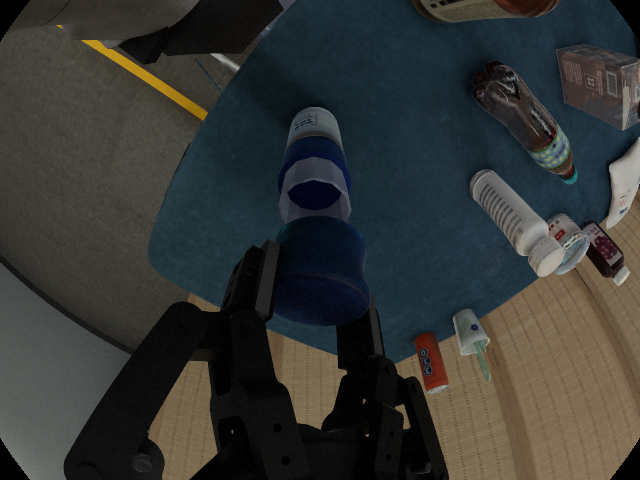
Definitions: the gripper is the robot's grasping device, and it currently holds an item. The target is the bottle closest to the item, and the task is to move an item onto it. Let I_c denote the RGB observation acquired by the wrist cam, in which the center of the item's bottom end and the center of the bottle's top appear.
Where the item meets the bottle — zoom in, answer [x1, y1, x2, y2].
[220, 160, 420, 360]
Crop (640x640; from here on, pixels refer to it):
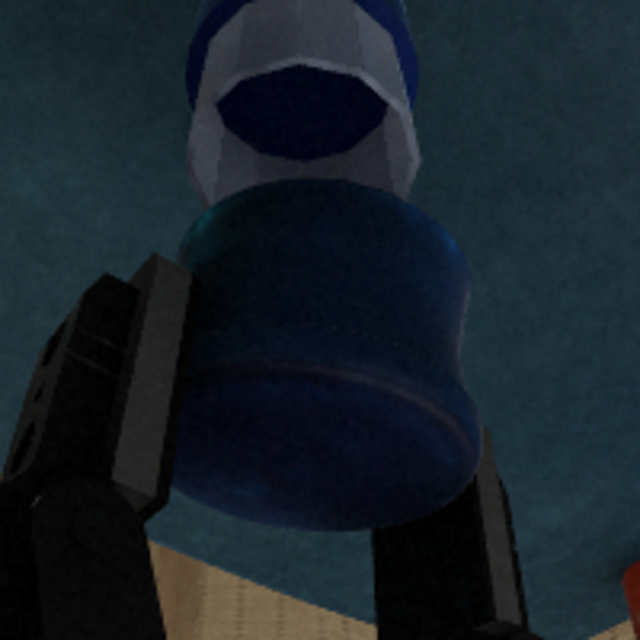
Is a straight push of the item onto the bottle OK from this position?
No. Tilt the item's back end 6 degrees to the right and 8 degrees nearer to the camera, pivoting on its leading end. Shift the item 2.9 mm to the left and 11.5 mm nearer to the camera. Then guide it straight on.
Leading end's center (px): (322, 285)
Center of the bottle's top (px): (302, 163)
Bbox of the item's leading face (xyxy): [178, 175, 469, 369]
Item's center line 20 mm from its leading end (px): (310, 390)
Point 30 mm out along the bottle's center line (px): (302, 282)
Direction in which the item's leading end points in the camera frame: [0.08, -0.73, 0.67]
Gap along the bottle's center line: 17.9 mm
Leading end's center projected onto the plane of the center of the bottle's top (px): (320, 217)
